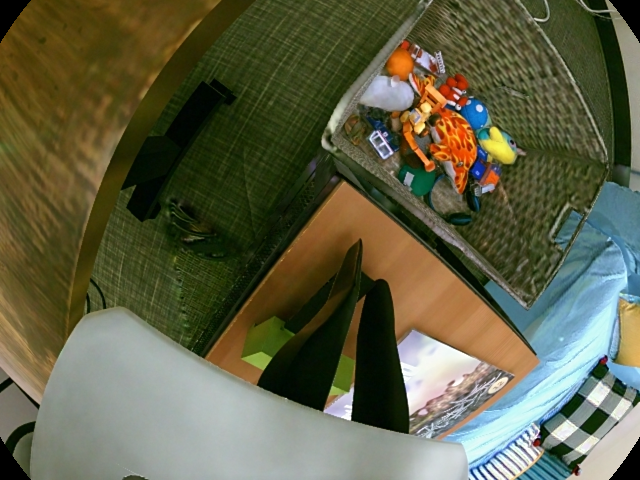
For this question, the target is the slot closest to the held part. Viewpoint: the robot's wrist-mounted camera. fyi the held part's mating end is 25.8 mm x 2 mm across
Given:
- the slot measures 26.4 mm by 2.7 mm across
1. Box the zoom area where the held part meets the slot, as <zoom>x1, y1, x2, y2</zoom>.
<zoom>240, 230, 390, 380</zoom>
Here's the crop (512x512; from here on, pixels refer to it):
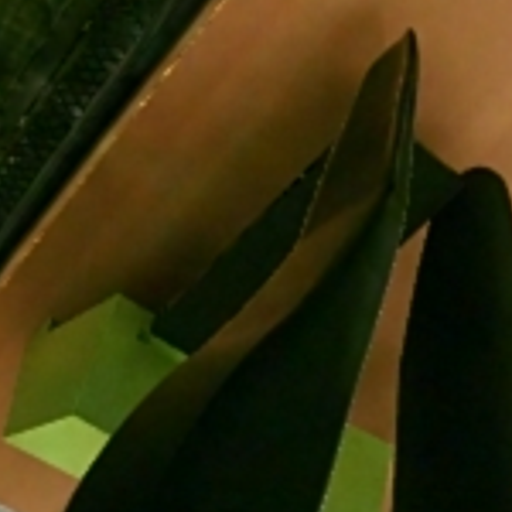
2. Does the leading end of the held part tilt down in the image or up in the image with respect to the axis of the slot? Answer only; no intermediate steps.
down
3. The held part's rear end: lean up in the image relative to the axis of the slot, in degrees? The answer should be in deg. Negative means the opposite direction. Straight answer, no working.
17
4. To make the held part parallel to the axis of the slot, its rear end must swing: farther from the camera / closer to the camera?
closer
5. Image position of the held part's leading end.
(194, 357)
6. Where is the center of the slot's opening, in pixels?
(188, 362)
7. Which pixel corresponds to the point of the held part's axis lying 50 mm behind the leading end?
(358, 205)
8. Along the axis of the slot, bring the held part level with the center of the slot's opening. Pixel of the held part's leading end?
(189, 359)
